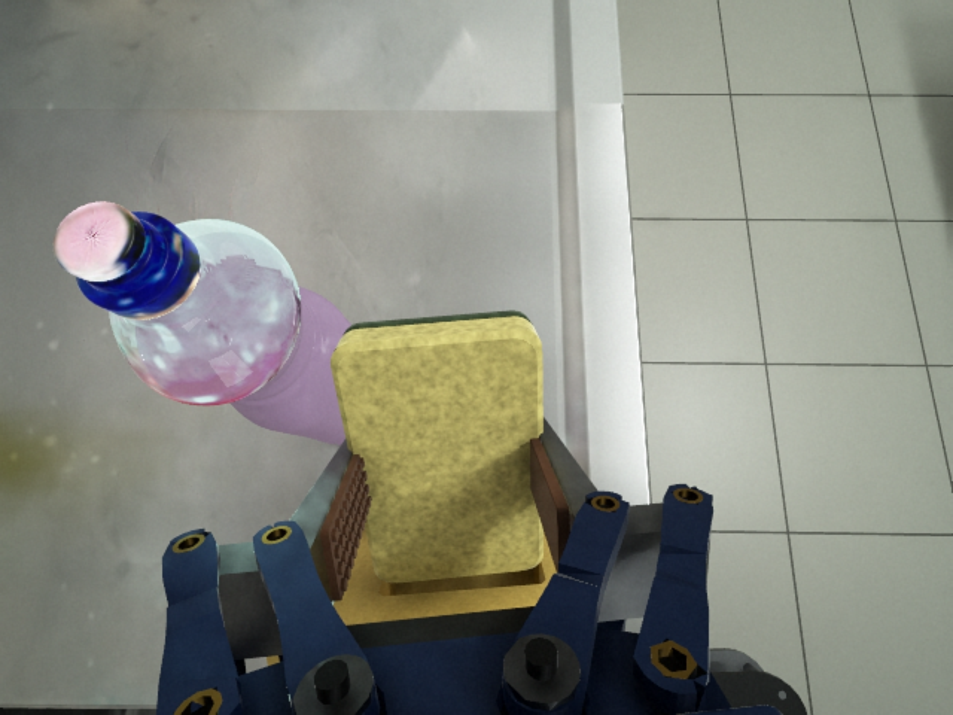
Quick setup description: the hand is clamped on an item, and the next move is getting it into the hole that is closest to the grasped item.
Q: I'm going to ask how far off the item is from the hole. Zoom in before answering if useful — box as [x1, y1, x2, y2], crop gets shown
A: [200, 195, 720, 715]
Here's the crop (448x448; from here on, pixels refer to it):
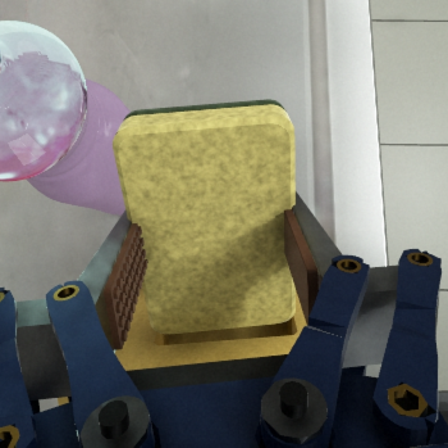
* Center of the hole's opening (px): (225, 323)
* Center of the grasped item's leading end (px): (223, 312)
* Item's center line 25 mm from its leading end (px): (219, 269)
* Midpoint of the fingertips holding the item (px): (214, 219)
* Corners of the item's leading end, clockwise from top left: (163, 301), (282, 289), (290, 324), (158, 338)
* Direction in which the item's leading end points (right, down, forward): [0.06, 0.91, 0.41]
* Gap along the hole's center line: 7.3 mm
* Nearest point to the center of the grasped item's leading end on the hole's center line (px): (224, 309)
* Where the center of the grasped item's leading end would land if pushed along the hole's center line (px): (225, 326)

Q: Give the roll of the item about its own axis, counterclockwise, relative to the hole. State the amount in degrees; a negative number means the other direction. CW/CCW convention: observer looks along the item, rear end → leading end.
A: +1

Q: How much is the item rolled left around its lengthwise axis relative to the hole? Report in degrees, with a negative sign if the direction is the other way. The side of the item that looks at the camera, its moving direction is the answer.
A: -1

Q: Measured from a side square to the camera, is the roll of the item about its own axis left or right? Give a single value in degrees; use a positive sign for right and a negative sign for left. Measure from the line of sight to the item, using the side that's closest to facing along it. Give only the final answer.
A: -3

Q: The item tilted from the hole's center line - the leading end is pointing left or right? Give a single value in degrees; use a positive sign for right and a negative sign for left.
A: +1

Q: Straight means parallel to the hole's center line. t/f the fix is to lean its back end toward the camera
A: false

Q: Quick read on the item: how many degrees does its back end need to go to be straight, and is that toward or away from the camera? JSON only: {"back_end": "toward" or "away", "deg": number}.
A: {"back_end": "away", "deg": 12}
